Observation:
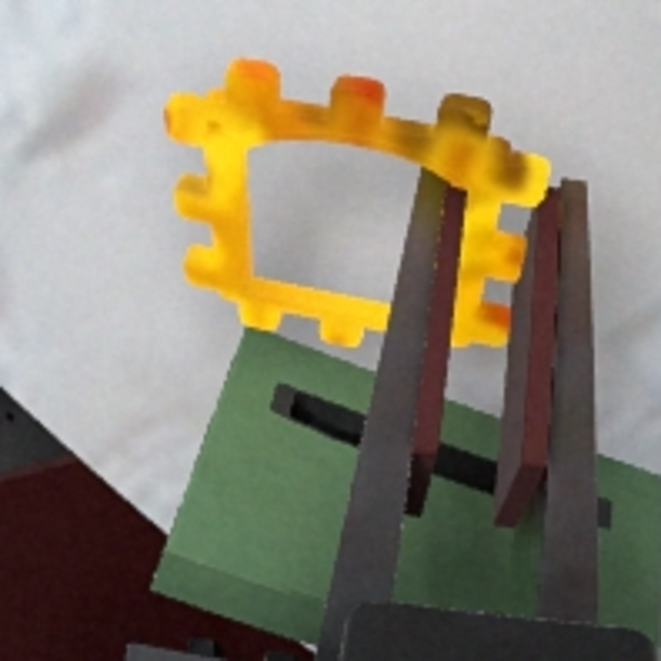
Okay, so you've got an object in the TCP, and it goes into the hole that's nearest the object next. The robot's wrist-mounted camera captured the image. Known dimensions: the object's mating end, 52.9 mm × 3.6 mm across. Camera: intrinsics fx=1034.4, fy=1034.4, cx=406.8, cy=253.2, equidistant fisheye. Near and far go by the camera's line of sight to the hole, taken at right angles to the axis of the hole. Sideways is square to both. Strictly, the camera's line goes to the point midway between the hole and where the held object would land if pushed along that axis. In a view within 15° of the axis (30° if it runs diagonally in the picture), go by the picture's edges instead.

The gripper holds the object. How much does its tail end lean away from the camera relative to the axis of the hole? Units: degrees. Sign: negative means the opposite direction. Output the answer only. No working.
-7.9

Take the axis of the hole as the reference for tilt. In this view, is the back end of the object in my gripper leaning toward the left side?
Yes

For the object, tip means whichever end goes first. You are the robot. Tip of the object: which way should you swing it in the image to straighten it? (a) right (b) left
b

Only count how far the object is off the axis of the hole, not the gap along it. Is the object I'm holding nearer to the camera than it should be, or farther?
It's farther than it should be.

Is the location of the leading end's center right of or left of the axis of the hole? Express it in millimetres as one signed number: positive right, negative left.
-26

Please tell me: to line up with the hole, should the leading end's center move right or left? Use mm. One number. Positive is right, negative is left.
+26

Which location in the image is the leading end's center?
(342, 340)

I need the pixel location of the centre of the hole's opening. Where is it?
(448, 462)

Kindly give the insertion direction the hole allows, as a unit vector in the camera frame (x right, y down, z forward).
[-0.35, 0.64, 0.68]

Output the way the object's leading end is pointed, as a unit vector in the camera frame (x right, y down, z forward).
[-0.08, 0.67, 0.73]

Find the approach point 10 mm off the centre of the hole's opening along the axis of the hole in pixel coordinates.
(472, 431)

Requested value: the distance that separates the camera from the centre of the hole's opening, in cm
17.4 cm

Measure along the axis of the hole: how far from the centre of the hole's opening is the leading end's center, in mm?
6 mm

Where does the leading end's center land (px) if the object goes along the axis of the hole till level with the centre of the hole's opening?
(330, 362)
